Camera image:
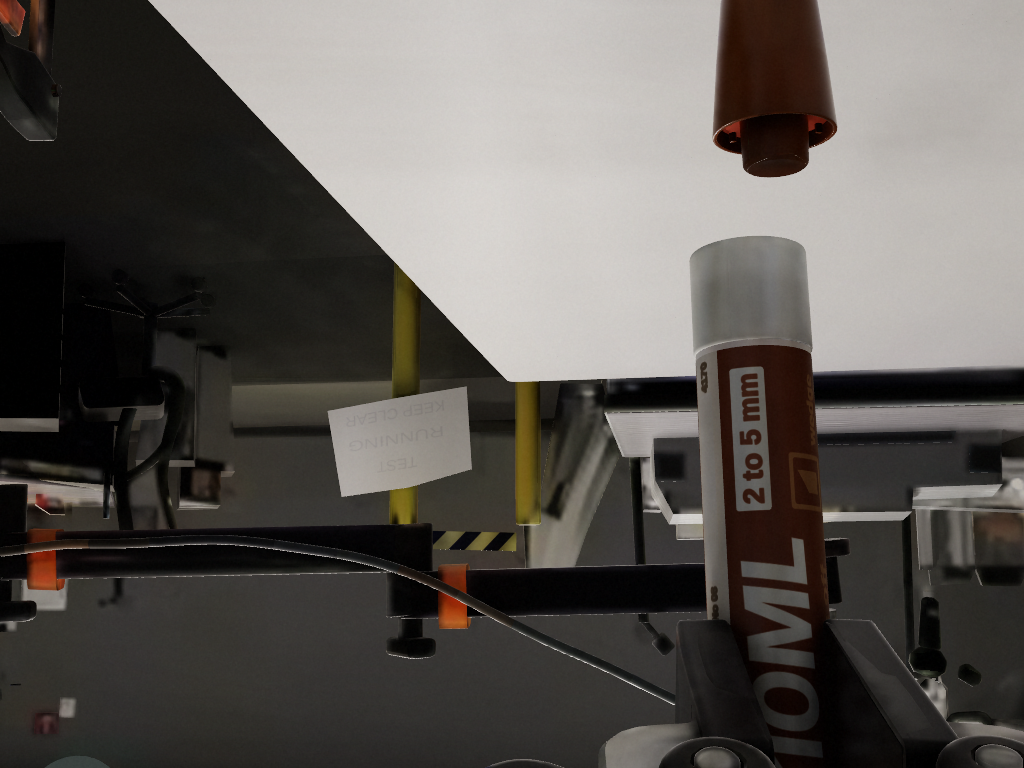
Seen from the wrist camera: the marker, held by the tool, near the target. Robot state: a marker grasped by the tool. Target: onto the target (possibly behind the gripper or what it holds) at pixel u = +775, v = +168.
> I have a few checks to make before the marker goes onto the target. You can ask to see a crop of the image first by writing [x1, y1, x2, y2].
[490, 40, 980, 530]
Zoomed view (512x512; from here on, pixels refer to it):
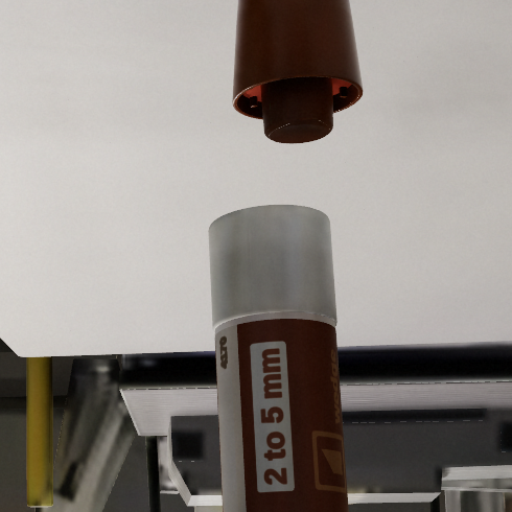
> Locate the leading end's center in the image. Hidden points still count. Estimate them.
(268, 225)
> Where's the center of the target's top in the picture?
(298, 134)
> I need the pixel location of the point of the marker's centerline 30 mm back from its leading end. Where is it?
(279, 423)
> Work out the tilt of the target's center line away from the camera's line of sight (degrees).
71 degrees
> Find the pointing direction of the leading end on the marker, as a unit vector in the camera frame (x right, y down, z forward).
[-0.01, -0.97, 0.24]
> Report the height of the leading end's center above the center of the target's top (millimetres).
13.1 mm
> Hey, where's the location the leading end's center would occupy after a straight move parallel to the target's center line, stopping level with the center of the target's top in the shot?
(264, 140)
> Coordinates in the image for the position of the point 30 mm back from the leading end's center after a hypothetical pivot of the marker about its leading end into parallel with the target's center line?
(277, 426)
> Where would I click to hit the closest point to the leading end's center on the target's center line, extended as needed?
(302, 219)
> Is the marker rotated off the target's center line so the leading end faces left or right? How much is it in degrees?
left, 1 degree
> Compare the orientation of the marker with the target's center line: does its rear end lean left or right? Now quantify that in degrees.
right, 1 degree
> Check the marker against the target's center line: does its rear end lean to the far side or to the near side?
near side
